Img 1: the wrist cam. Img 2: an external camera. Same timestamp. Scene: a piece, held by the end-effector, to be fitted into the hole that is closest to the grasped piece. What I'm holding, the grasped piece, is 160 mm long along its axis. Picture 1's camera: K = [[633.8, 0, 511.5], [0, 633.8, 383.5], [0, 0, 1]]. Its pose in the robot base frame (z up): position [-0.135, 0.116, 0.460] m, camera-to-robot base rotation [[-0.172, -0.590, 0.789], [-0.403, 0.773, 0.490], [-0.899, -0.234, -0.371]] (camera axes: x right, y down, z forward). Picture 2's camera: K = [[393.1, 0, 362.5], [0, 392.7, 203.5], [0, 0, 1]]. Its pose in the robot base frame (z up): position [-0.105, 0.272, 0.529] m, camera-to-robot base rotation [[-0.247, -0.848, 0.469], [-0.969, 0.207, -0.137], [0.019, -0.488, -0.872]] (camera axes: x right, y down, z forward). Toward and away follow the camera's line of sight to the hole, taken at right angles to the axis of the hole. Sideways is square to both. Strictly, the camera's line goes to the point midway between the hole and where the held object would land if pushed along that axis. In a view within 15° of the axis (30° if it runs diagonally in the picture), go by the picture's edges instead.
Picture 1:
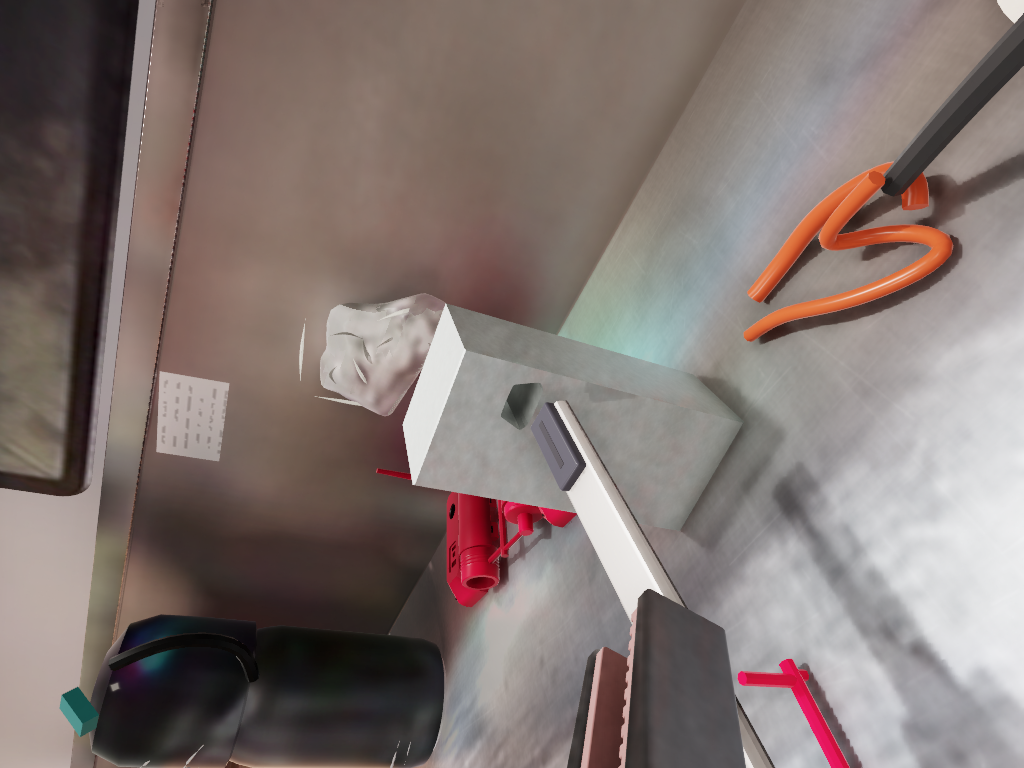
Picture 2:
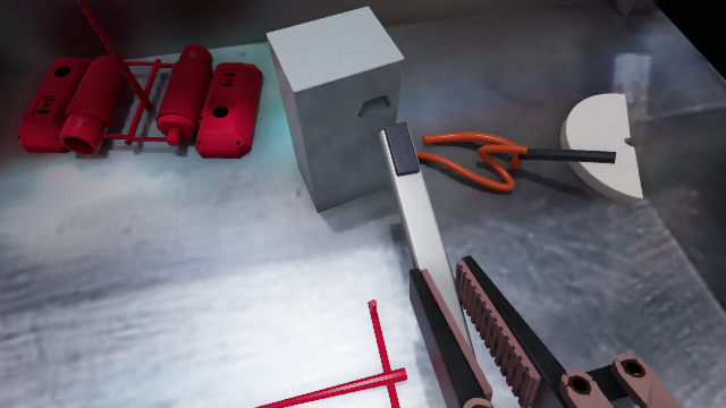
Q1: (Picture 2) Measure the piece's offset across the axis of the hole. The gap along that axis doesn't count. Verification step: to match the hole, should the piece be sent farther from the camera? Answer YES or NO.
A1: NO
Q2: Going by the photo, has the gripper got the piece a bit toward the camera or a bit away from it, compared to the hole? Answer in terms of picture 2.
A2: A bit away from the camera, 5.4 mm.
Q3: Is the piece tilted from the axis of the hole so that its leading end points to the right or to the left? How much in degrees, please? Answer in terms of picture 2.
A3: 13° right
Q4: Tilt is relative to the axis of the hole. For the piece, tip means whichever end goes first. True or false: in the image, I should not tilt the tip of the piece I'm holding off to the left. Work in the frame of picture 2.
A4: False
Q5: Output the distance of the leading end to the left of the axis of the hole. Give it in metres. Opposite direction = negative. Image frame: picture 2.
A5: -0.0027
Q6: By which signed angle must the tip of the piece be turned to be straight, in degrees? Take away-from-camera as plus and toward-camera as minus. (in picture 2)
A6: +5°
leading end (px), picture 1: (547, 416)
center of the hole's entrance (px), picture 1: (521, 404)
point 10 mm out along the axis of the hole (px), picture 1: (528, 419)
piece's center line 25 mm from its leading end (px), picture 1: (576, 472)
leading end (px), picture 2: (393, 127)
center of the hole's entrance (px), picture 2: (374, 106)
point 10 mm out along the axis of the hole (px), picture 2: (382, 119)
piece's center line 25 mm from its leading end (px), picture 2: (405, 170)
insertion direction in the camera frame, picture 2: [-0.40, -0.80, 0.44]
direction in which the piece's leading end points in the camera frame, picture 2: [-0.22, -0.92, 0.32]
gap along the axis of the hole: 0.0141 m
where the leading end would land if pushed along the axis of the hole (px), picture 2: (382, 108)
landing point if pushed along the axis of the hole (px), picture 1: (536, 395)
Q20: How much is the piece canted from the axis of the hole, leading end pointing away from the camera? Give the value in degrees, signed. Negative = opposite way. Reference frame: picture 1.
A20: -14
